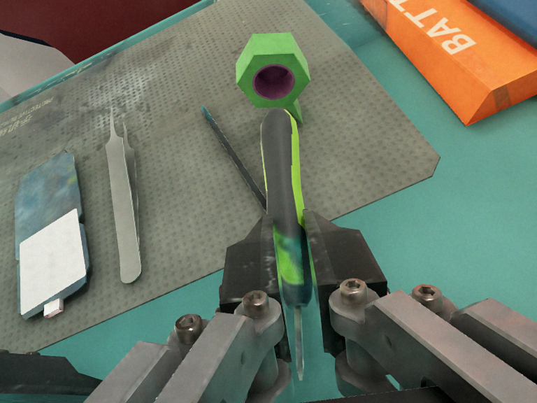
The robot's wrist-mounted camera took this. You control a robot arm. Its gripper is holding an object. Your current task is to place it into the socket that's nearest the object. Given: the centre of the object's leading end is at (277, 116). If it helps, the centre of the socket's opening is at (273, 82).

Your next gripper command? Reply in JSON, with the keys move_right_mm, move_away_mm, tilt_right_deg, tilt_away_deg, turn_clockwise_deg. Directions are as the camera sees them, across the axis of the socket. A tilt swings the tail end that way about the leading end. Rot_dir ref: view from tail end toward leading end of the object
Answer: {"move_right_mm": -0.1, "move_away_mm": 0.2, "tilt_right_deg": 1, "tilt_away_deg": -1, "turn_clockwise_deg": 0}
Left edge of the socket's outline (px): (254, 85)
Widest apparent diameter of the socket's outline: 39 px
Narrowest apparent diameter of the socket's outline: 32 px
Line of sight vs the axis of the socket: 37.7°
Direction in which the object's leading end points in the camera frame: [-0.05, -0.83, 0.55]
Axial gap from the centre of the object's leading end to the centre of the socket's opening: 25.5 mm
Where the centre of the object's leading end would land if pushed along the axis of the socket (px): (273, 82)
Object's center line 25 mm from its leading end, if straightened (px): (281, 155)
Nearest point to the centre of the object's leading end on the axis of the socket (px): (277, 116)
